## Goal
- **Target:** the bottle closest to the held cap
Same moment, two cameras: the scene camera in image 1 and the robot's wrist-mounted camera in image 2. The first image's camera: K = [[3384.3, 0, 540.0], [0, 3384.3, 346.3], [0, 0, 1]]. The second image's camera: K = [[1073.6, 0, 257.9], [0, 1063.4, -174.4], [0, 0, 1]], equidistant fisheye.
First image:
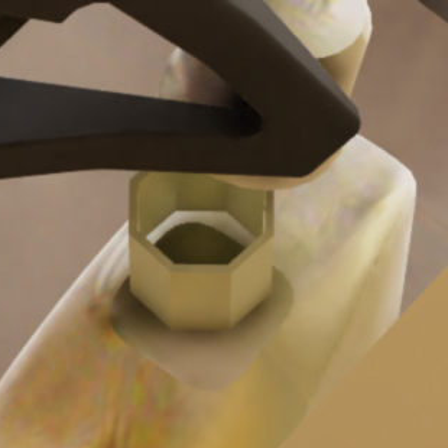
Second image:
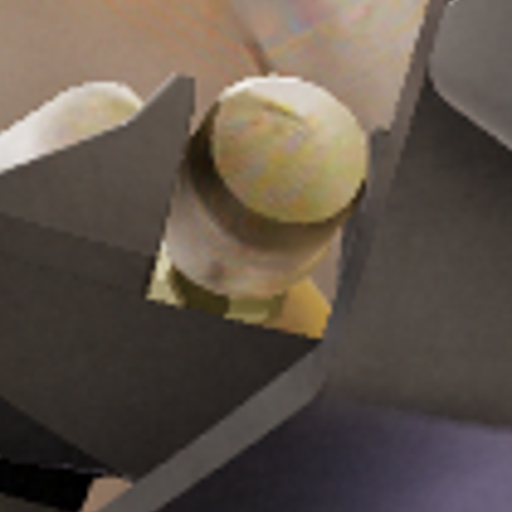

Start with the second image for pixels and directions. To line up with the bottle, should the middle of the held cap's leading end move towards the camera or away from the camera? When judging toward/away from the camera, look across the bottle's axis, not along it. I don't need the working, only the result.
Away
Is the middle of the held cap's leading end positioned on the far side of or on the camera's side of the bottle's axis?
Camera's side
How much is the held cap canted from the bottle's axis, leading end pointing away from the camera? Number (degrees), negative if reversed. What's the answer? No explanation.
6
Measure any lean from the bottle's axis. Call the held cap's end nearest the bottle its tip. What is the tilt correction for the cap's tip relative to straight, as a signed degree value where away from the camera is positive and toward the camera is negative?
-6°
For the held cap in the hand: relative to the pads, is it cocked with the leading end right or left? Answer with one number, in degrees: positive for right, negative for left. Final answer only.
-2
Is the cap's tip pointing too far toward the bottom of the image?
Yes
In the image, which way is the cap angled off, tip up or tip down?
Tip down
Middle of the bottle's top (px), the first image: [201, 207]
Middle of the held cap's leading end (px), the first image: [251, 114]
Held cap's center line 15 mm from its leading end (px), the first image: [273, 51]
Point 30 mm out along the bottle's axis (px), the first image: [203, 117]
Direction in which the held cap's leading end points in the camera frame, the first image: [-0.29, 0.59, 0.75]
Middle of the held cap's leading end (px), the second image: [242, 213]
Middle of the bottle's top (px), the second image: [231, 274]
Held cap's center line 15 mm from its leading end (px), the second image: [267, 179]
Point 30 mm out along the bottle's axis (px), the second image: [311, 265]
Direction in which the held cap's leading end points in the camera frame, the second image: [-0.27, 0.65, 0.71]
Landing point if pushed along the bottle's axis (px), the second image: [203, 221]
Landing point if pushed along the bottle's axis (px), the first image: [249, 164]
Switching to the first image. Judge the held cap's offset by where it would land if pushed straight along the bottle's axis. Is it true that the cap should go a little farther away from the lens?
No
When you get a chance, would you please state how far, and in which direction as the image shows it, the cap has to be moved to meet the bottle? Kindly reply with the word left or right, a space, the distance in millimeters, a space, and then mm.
left 7 mm
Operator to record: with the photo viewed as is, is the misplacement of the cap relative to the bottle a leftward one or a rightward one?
Rightward
